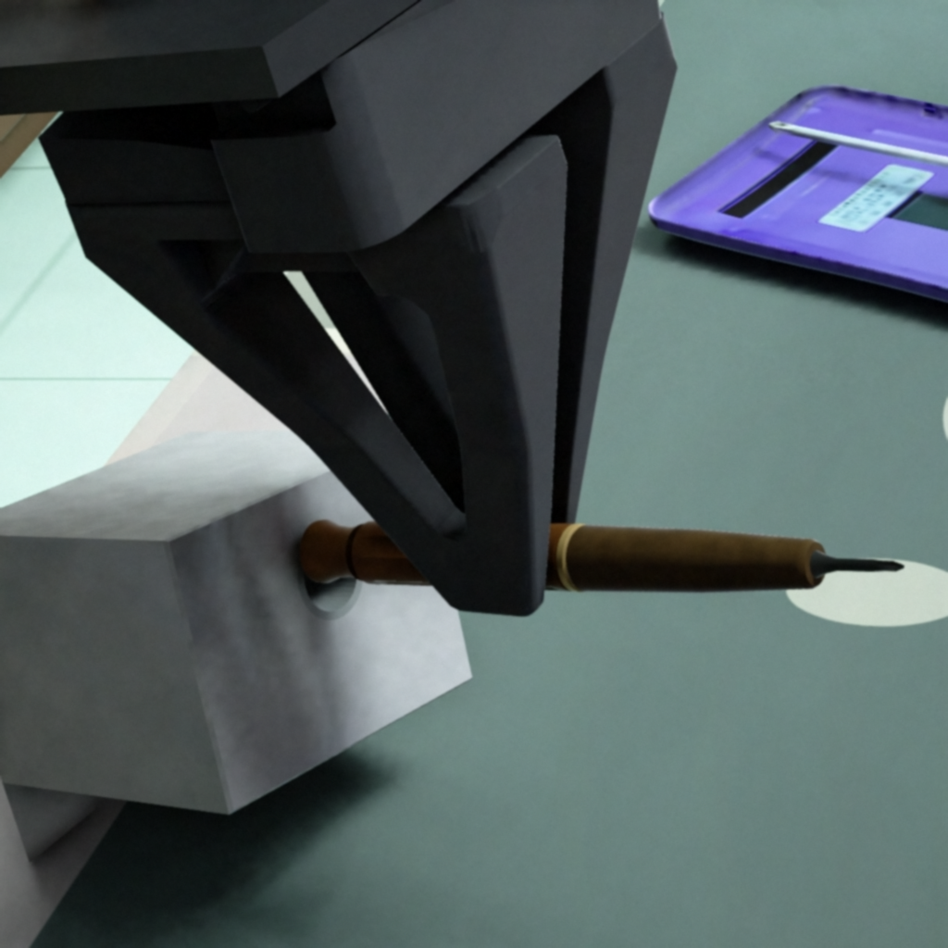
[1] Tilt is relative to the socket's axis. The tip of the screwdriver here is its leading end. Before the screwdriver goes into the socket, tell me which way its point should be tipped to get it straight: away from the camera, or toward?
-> Away
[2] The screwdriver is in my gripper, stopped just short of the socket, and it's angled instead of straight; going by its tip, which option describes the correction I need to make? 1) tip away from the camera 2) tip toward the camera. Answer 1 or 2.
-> 1
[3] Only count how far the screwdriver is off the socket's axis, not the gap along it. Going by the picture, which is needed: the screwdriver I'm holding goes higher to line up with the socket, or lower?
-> lower
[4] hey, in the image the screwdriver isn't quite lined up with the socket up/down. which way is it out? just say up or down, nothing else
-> up
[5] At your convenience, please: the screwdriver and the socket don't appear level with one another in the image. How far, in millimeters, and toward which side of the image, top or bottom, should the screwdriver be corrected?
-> Toward the bottom, 3 mm
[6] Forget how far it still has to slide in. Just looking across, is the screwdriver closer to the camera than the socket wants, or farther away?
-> closer
